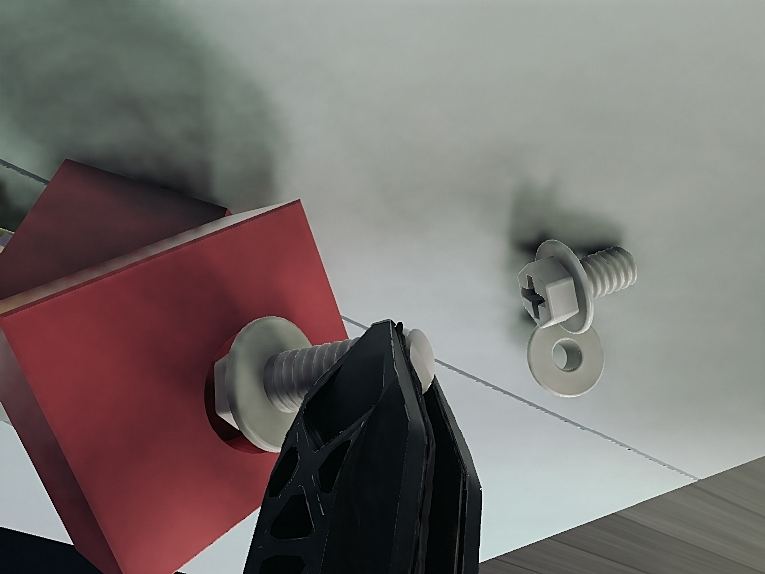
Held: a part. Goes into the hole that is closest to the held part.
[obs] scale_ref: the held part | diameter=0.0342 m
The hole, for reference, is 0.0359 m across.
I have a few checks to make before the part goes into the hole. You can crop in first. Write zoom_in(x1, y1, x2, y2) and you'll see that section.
zoom_in(20, 124, 470, 574)
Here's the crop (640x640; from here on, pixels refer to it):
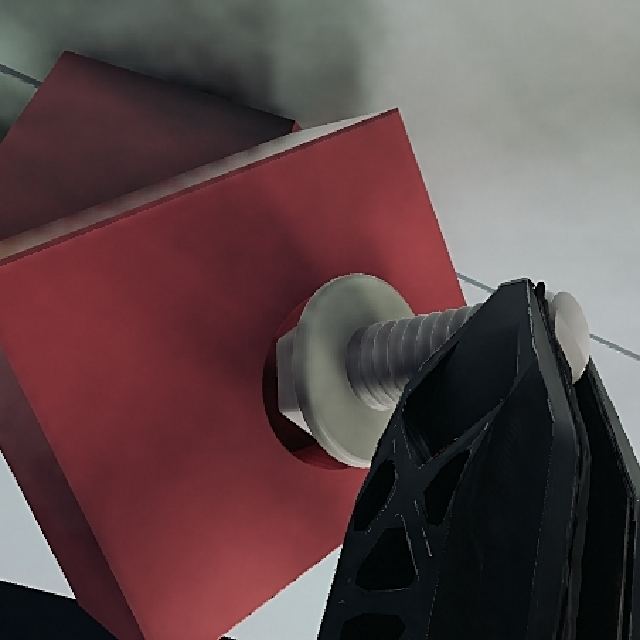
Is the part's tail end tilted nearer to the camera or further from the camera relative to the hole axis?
further
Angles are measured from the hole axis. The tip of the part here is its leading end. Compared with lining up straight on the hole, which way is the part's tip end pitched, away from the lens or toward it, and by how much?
Toward the lens, 14°
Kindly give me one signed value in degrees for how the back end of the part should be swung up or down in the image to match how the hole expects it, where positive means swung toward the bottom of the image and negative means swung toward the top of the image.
+13°
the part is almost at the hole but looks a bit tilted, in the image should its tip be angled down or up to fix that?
its tip should be angled up.
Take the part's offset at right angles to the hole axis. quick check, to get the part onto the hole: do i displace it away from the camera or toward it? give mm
away from the camera, 10.0 mm
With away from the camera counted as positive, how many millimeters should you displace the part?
10.0 mm
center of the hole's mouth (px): [346, 376]
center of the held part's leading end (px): [317, 376]
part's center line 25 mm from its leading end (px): [424, 359]
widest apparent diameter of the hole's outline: 185 px
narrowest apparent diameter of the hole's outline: 154 px
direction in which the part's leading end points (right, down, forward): [-0.85, 0.20, 0.49]
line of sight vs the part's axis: 46 degrees
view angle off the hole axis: 33 degrees
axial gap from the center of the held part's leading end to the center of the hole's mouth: 0.0057 m
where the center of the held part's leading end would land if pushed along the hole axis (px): [301, 374]
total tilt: 19 degrees
